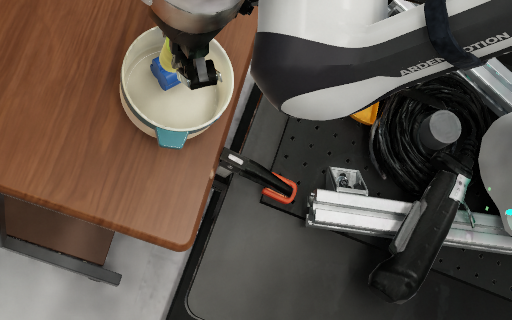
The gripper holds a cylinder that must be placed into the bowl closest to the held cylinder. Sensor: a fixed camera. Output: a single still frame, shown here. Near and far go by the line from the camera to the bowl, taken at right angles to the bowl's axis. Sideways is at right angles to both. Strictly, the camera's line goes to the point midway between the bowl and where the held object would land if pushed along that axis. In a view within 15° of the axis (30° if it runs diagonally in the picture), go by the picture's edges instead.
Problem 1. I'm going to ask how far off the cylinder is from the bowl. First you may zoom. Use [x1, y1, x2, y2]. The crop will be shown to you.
[70, 0, 270, 200]
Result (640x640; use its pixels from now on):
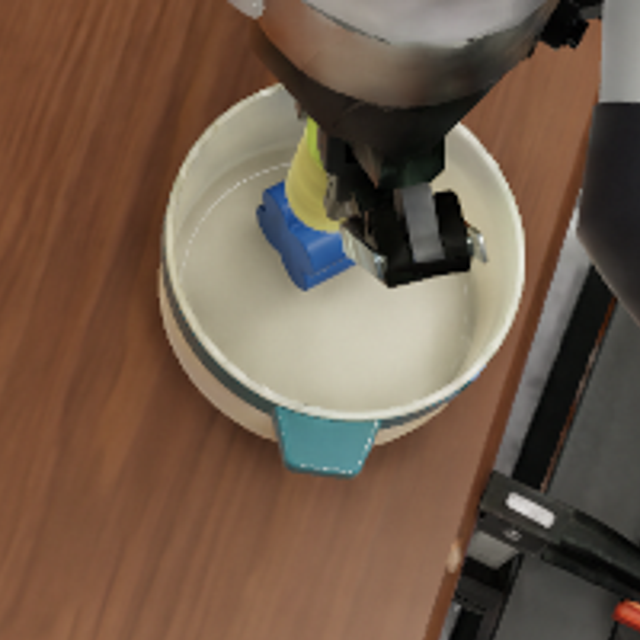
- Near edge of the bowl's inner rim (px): (278, 394)
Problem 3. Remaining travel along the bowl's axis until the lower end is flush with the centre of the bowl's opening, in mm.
Unclear from this far: roughly 0 to 61 mm. A closer look would settle it.
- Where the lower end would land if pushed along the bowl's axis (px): (321, 207)
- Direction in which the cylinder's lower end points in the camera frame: [-0.22, 0.20, 0.96]
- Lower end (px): (329, 190)
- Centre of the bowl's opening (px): (348, 244)
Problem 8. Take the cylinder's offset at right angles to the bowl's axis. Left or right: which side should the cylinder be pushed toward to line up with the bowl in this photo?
right
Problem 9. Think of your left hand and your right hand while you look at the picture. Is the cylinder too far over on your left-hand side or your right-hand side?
It's too far over on the left-hand side.
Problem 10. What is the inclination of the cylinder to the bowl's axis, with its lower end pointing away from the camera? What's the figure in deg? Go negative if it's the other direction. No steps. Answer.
3.0
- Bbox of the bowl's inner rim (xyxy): [174, 82, 517, 411]
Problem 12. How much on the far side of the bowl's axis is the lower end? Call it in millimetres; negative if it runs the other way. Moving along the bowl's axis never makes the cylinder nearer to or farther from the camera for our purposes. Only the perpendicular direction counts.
8.1
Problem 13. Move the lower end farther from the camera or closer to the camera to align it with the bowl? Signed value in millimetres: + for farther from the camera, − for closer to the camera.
-8.1
